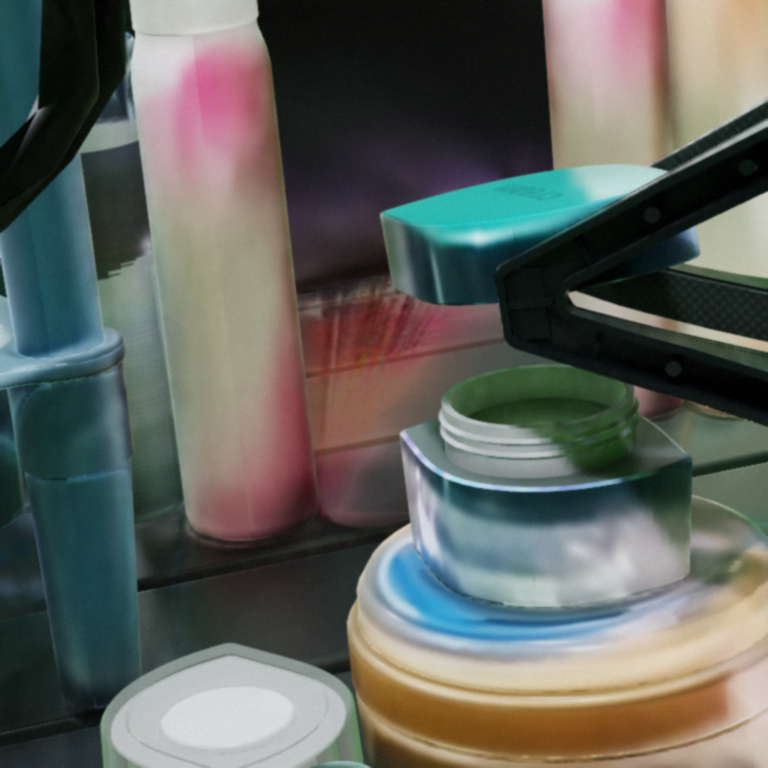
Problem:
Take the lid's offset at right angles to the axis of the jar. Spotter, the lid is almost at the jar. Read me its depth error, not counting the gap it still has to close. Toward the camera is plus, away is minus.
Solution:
+4.3 mm
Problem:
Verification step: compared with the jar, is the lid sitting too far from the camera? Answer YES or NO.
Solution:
NO
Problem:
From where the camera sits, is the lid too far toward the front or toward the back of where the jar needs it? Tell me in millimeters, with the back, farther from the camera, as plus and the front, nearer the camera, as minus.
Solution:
-4.3 mm
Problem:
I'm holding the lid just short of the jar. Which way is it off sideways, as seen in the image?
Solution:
Right.
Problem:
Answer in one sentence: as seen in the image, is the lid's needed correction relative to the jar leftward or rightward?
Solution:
Its needed correction is leftward.
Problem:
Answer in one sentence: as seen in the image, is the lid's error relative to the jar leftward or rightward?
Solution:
Its error is rightward.
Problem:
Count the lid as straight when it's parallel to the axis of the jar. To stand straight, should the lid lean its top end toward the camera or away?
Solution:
toward
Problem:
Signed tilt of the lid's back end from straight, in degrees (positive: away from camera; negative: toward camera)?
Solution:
+7°
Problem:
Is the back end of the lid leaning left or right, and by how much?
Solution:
Left, 6°
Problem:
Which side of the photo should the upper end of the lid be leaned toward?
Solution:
The right.
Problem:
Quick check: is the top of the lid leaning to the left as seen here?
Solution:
Yes.
